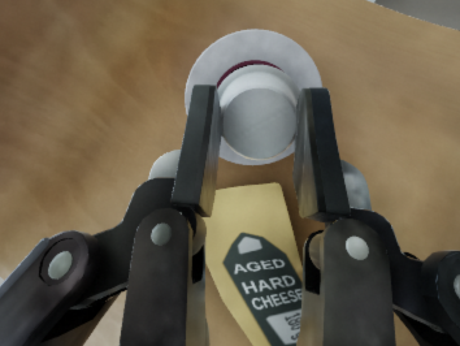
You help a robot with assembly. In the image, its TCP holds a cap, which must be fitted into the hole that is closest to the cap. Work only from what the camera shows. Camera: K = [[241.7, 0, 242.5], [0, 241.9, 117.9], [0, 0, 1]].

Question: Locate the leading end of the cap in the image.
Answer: (257, 110)
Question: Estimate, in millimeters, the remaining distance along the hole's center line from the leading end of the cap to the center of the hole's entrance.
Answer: Can't tell exactly when looking along the axis: roughly 18 to 32 mm. A side view would help.
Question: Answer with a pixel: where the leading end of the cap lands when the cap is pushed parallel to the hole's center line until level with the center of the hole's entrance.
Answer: (253, 99)
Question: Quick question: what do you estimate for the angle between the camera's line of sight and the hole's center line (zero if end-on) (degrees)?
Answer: 13
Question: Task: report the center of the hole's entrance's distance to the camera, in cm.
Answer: 12.8 cm
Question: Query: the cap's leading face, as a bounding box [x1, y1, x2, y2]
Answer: [213, 64, 303, 153]
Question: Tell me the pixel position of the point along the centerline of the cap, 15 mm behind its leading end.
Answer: (258, 119)
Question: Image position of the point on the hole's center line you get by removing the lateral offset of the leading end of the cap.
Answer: (258, 114)
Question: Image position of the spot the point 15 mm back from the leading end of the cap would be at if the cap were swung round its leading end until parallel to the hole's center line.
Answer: (261, 120)
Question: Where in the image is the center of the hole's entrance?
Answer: (254, 102)
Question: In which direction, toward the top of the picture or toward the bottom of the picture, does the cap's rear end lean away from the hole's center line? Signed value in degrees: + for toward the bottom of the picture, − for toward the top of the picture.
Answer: -2
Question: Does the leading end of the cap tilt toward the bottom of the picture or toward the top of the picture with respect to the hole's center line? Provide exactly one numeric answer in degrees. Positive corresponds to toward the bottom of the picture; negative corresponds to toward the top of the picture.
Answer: 2
